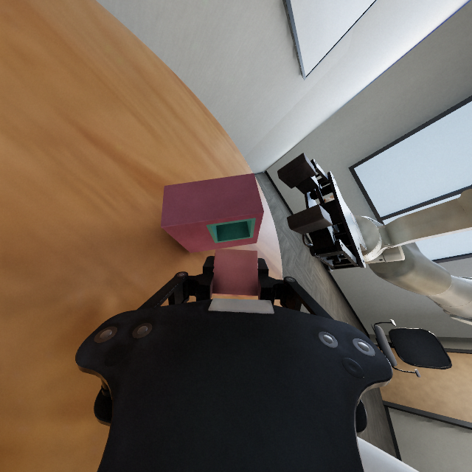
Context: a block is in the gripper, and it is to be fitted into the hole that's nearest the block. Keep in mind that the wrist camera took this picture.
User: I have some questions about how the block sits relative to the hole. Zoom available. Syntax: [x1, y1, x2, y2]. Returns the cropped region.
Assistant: [170, 180, 300, 310]
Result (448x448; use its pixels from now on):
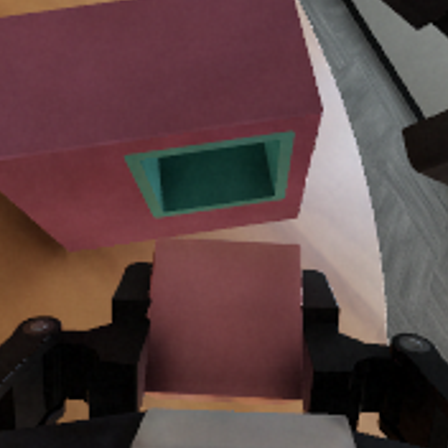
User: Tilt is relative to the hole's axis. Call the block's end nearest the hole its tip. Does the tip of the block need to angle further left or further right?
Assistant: Further left
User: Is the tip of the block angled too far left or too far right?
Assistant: Too far right
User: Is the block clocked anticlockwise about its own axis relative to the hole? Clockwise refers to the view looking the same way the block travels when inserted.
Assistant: no
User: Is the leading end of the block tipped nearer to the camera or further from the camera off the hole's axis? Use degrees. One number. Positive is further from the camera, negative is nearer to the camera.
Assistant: 1.0
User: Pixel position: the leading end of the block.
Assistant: (226, 260)
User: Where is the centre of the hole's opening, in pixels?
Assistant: (215, 180)
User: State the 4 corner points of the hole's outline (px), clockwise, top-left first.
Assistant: (139, 160), (280, 139), (274, 196), (163, 212)
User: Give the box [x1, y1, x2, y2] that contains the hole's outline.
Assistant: [139, 139, 280, 212]
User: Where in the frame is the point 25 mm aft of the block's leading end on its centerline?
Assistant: (221, 374)
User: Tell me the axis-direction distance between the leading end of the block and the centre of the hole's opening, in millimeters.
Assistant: 22.0 mm
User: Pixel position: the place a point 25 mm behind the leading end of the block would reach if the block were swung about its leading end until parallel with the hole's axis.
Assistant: (242, 373)
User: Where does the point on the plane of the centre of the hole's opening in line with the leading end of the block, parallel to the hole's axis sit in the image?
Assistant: (214, 177)
